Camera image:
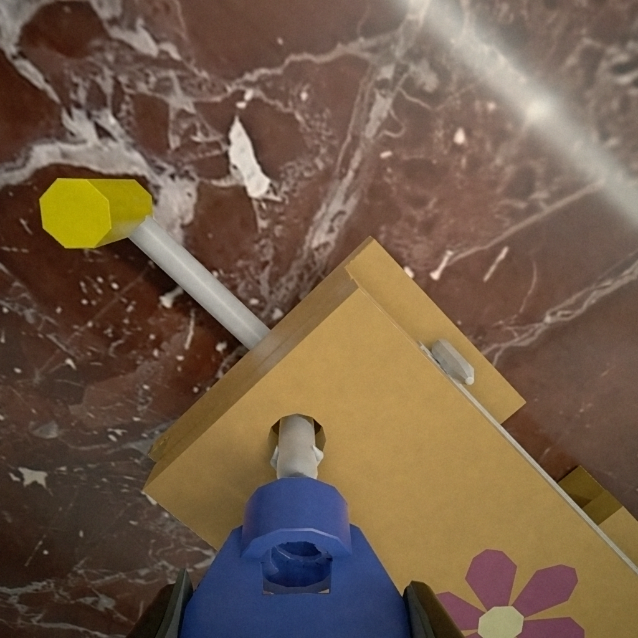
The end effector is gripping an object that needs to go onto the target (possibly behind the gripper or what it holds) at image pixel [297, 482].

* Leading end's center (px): (296, 510)
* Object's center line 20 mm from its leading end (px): (296, 606)
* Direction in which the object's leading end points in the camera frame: [-0.03, -0.52, 0.85]
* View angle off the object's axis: 52 degrees
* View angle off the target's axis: 33 degrees
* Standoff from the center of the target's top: 6.3 mm
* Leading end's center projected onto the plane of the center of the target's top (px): (296, 492)

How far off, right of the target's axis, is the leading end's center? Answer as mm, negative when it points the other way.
-0.2

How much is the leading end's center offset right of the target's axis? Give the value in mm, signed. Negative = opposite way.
-0.2

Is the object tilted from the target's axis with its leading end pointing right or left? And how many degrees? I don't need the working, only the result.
0 degrees

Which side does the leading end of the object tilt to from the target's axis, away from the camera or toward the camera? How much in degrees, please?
Toward, 16 degrees

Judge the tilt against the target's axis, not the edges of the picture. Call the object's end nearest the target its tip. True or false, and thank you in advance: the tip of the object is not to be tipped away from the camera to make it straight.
False

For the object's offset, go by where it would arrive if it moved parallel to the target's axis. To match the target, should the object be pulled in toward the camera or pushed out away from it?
Pulled in
